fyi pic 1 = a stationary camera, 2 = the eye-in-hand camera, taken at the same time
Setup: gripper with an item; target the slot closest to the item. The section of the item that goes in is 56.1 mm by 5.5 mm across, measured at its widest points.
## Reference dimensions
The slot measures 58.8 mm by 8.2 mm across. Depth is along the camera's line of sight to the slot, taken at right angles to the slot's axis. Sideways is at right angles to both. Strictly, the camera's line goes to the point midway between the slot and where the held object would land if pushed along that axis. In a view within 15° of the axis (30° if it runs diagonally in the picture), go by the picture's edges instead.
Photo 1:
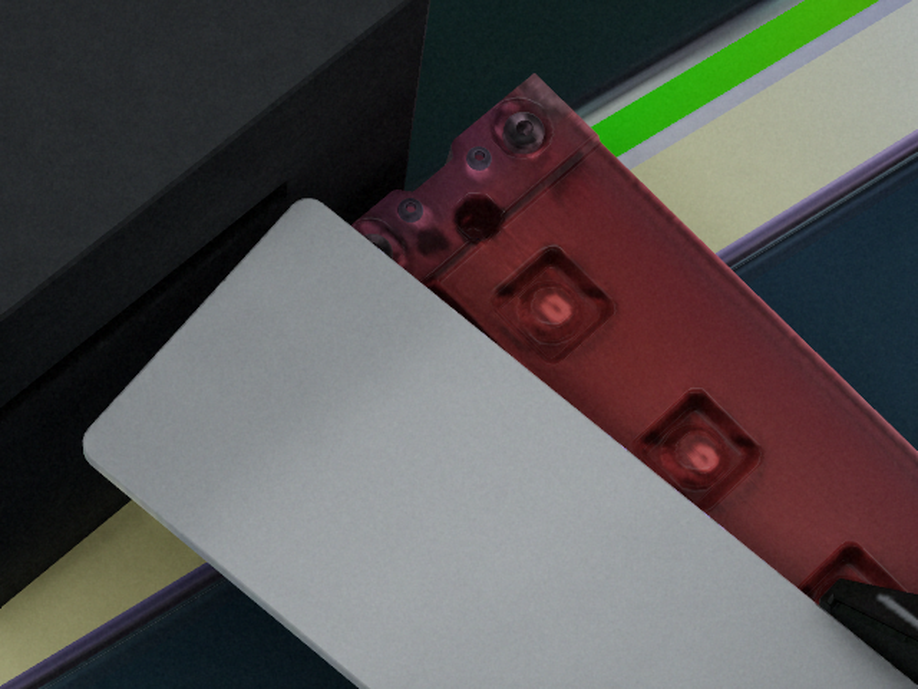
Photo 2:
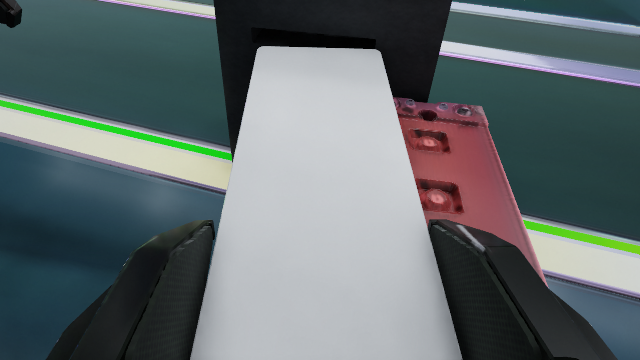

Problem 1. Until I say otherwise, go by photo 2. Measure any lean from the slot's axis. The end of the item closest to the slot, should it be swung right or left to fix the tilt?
It should be swung right.
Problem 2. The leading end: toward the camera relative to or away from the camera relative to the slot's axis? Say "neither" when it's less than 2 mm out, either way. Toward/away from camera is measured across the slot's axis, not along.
neither
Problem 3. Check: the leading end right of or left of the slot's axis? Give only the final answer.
right
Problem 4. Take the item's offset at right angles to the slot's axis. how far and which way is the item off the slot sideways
4.6 mm right
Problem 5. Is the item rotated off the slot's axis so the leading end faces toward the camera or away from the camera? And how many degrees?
toward, 1°
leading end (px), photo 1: x=191, y=318
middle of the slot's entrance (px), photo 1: x=146, y=301
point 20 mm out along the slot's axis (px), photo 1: x=230, y=392
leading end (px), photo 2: x=319, y=52
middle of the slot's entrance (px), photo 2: x=312, y=41
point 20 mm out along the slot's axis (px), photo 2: x=305, y=58
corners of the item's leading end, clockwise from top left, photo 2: x=259, y=45, x=378, y=48, x=376, y=59, x=260, y=55
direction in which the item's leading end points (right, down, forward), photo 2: [-0.01, -0.69, 0.72]
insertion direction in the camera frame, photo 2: [0.14, -0.63, 0.77]
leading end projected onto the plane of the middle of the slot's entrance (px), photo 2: x=320, y=47
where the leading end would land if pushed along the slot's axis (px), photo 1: x=167, y=291
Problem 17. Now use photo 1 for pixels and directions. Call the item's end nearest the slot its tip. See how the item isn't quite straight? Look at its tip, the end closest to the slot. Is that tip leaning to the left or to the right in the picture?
Left
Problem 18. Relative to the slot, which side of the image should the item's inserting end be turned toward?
Right
